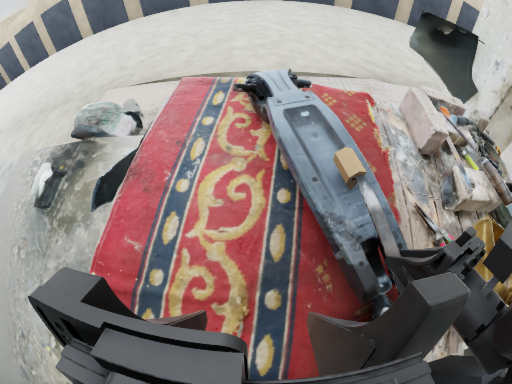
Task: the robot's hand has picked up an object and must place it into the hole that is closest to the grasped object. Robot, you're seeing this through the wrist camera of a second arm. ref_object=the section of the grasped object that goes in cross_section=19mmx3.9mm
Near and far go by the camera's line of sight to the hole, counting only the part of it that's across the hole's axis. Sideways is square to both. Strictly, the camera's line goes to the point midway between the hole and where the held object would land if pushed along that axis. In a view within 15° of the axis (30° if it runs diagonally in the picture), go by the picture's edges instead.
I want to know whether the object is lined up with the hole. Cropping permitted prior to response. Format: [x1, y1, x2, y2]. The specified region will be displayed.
[310, 140, 410, 240]
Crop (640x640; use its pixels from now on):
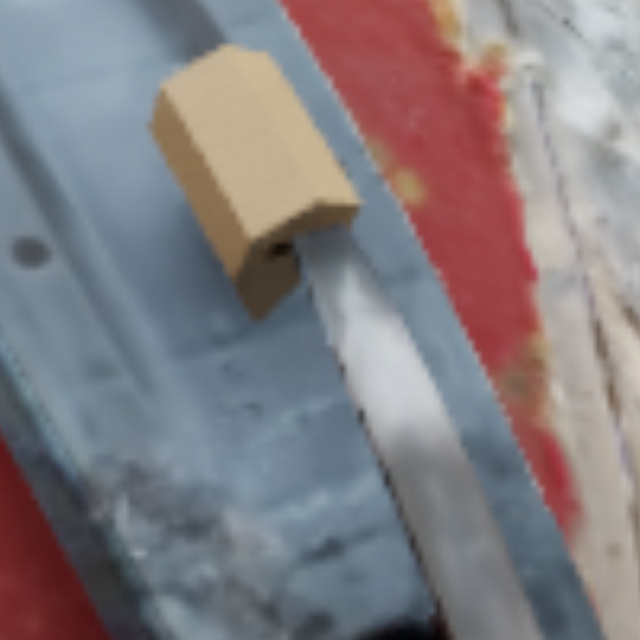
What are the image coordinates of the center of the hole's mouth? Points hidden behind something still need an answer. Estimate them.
(297, 244)
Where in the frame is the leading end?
(315, 231)
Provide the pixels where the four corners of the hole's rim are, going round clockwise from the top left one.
(263, 248), (338, 224), (330, 239), (256, 263)
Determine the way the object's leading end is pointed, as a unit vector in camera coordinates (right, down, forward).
[-0.26, -0.87, 0.41]
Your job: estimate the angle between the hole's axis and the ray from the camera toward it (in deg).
68
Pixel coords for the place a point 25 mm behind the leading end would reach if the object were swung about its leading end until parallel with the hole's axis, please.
(365, 320)
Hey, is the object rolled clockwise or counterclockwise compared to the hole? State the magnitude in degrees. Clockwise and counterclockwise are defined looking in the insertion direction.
Can't tell exactly from this view: probably between 28 degrees clockwise and 10 degrees counterclockwise. A closer look or another angle would help.
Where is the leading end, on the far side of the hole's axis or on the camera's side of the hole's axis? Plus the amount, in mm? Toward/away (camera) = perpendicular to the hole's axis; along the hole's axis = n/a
Hard to tell from this view: somewhere between 14 mm to the camera's side and 3 mm to the far side. A closer look or another angle would help.
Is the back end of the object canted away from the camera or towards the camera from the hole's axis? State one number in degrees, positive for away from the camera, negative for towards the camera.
+4
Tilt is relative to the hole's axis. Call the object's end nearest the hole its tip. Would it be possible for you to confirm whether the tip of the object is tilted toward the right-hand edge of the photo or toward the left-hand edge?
It is tilted toward the right-hand edge.
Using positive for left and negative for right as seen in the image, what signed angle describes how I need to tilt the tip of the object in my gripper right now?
3°
